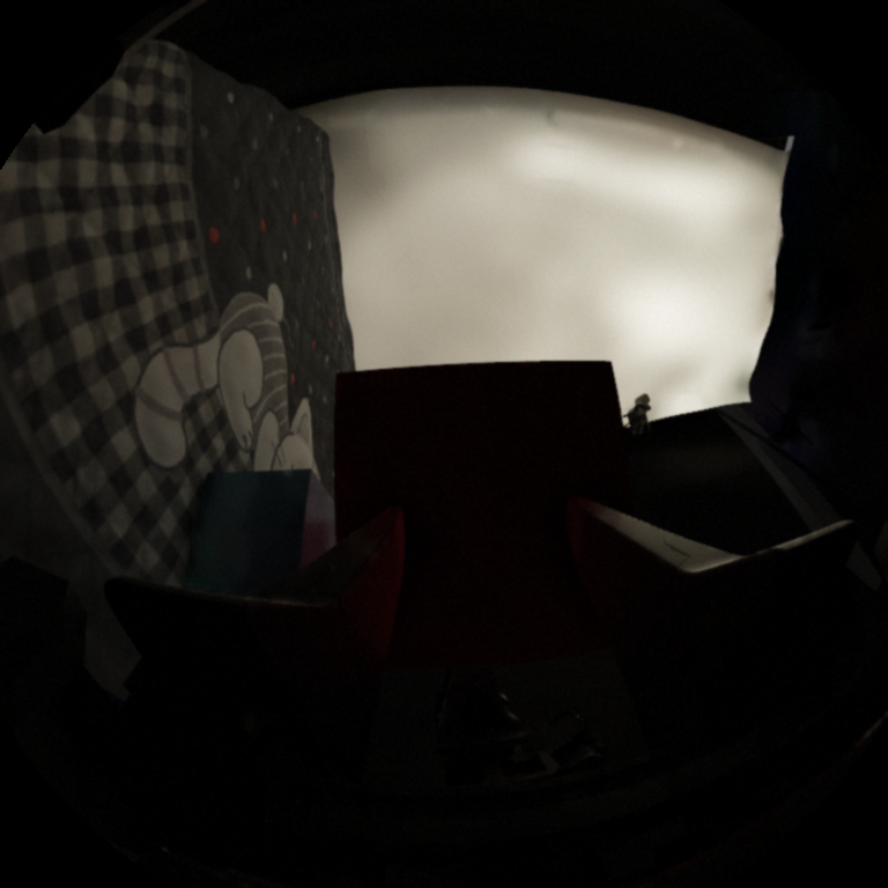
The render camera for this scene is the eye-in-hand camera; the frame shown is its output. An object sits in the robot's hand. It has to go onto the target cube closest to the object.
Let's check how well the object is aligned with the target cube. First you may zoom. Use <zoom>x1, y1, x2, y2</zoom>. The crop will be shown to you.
<zoom>160, 260, 680, 780</zoom>
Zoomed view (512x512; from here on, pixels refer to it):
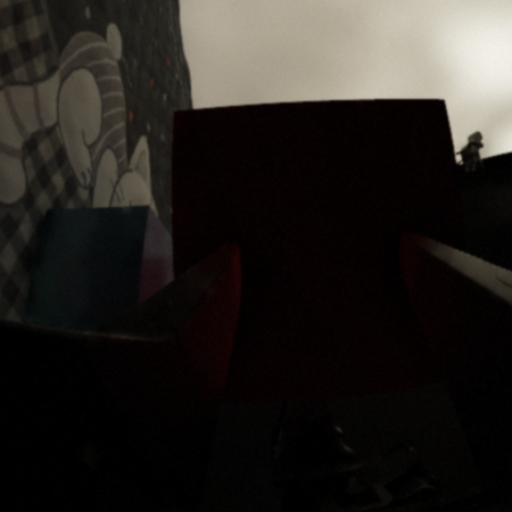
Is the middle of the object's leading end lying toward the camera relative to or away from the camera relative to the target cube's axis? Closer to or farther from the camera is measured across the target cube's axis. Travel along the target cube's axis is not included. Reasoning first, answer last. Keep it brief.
Leading end at (205, 256), target cube at (163, 284)
Gap along the axis ≈ 24.8 mm
Pushed straight on, it lands at (155, 256)
Its miss has a component of 7.4 px toward the camera
Scale that way ≈ 0.67 px/mm
Offset = 7.4 / 0.67 = 11.0 mm
Answer: Toward
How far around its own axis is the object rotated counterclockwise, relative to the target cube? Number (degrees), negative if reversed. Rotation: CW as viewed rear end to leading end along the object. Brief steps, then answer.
Across its leading end, its midline runs from (203, 150) to (211, 361)
Matched to the target cube, that would run from (211, 166) to (202, 365)
So it's rolled about 20° counterclockwise
Answer: 20
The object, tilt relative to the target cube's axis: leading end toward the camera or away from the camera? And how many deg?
Away, 1°
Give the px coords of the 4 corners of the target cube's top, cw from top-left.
(149, 203), (182, 250), (177, 349), (136, 333)
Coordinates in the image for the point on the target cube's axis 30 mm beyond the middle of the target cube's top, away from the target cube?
(221, 283)
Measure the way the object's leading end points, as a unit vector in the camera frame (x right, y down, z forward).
[-1.00, 0.05, 0.01]
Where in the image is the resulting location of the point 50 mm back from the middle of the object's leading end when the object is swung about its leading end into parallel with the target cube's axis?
(314, 251)
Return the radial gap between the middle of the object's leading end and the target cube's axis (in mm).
17.4 mm
